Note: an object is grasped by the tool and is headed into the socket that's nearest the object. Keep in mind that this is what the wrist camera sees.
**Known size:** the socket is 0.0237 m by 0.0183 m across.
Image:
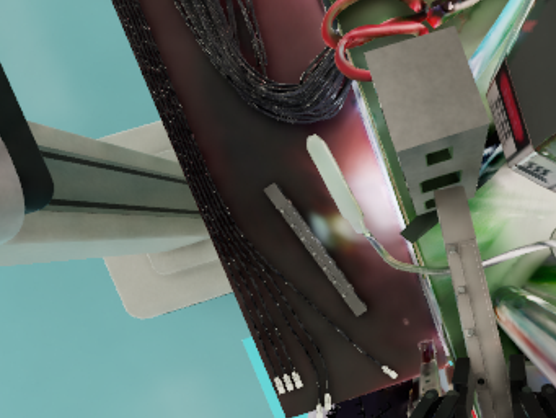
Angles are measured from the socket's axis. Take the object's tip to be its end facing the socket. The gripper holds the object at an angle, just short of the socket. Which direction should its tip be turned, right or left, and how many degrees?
Left, 6 degrees
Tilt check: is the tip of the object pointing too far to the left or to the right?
right
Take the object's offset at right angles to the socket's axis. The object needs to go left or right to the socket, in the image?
Left
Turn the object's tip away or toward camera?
toward
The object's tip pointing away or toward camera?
away
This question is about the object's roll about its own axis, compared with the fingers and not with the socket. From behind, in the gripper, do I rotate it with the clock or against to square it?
against
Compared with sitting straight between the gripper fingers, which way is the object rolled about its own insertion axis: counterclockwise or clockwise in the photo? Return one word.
clockwise
